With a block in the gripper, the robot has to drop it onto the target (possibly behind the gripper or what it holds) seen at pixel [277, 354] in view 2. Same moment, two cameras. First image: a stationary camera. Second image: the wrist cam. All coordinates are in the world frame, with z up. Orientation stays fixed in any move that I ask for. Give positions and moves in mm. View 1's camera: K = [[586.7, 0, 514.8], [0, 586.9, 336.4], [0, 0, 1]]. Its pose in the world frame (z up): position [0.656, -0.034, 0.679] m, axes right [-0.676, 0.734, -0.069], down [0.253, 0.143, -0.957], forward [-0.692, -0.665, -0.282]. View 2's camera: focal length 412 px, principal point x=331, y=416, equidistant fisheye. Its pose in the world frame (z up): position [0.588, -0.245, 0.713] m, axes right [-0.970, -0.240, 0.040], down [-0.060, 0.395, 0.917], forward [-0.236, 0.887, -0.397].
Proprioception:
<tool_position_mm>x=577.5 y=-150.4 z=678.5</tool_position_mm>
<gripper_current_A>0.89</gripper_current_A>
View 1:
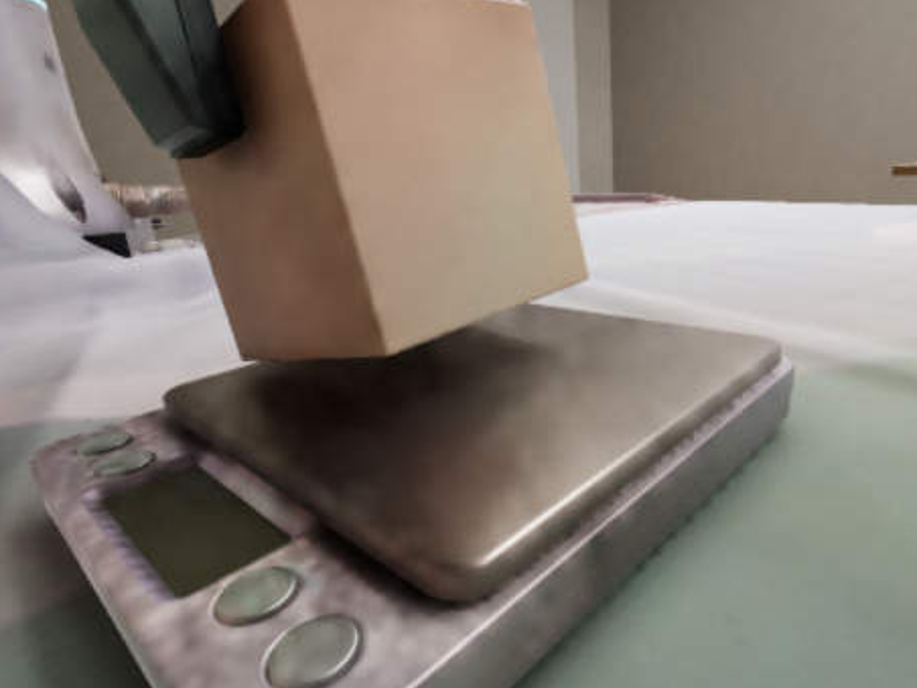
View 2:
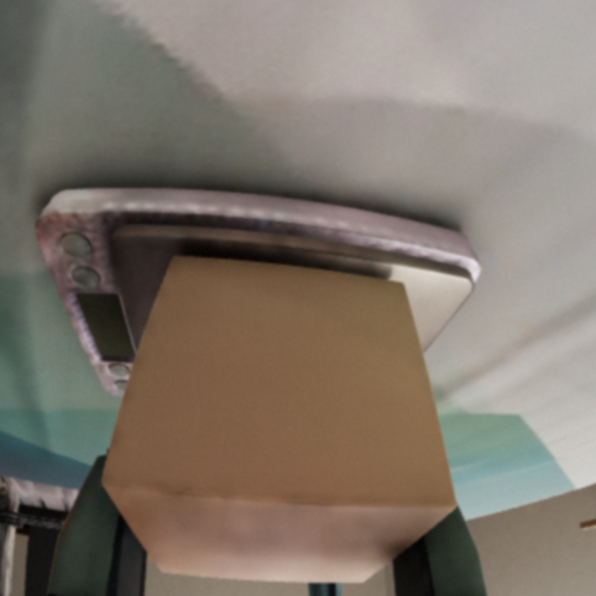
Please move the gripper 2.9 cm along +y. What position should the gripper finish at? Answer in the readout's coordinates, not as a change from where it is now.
x=577.5 y=-121.4 z=678.5
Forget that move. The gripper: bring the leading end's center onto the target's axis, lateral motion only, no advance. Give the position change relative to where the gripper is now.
x=-2.0 y=17.0 z=0.0
